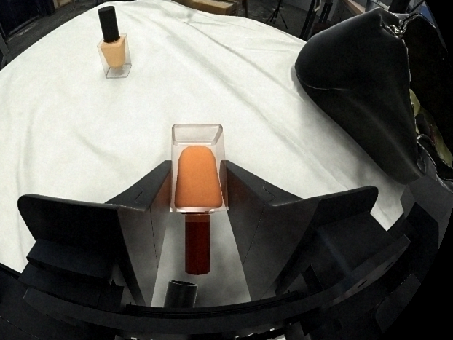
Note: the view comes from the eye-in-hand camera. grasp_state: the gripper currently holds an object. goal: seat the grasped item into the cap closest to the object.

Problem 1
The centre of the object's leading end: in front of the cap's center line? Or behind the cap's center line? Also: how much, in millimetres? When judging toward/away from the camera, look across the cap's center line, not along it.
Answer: Can't tell exactly from this view: somewhere between 17.0 mm in front and 2.0 mm behind. A closer look or another angle would help.

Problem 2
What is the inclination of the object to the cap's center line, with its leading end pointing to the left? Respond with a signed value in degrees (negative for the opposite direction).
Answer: -9

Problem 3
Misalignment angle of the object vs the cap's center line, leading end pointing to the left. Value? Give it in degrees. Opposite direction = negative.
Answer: -9

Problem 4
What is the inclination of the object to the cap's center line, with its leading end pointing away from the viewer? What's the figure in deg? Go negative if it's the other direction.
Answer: 14

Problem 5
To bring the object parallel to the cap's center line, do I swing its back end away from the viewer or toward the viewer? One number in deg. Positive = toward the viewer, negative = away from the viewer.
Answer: -14
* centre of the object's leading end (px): [197, 271]
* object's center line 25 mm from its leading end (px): [197, 226]
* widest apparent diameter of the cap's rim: 26 px
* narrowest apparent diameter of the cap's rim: 3 px
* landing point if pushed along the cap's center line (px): [194, 287]
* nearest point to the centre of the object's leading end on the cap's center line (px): [186, 268]
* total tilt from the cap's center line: 17°
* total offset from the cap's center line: 12.2 mm
